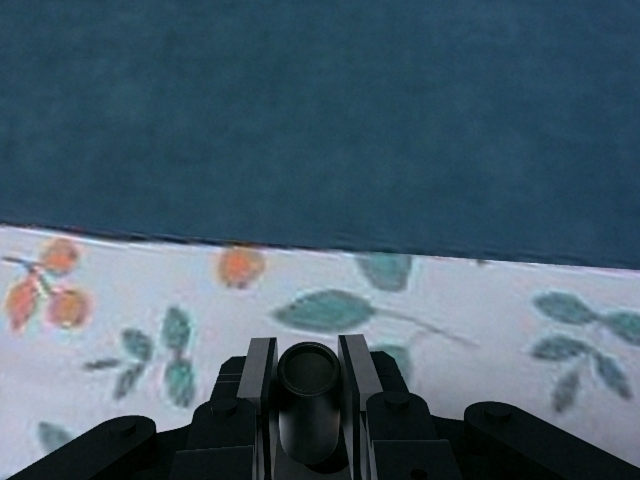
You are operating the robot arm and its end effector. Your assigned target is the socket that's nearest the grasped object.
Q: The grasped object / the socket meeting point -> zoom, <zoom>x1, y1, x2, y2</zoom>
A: <zoom>200, 260, 410, 470</zoom>
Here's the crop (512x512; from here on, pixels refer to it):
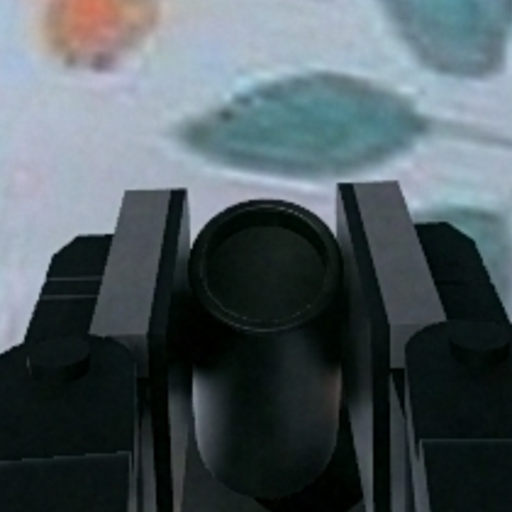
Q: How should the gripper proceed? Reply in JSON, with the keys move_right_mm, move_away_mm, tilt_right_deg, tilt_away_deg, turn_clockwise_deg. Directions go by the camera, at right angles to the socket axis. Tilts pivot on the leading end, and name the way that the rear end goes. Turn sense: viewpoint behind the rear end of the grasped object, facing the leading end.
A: {"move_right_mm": 5.2, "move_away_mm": 1.9, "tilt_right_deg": 0, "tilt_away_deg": 8, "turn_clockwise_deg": 0}
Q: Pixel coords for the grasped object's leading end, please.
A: [266, 429]
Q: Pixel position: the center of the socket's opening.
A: [307, 454]
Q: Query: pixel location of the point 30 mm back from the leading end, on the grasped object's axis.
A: [266, 307]
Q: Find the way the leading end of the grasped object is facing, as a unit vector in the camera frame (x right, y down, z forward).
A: [-0.01, 0.69, 0.73]
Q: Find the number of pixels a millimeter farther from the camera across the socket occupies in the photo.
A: 7.1
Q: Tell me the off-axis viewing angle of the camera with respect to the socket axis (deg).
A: 32°
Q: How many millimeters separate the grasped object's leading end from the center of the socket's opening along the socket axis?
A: 8.2 mm
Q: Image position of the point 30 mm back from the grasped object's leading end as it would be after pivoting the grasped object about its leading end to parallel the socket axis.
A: [269, 273]
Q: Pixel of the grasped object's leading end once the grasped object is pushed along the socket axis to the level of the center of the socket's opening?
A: [266, 466]
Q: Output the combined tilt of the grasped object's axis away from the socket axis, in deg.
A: 8°
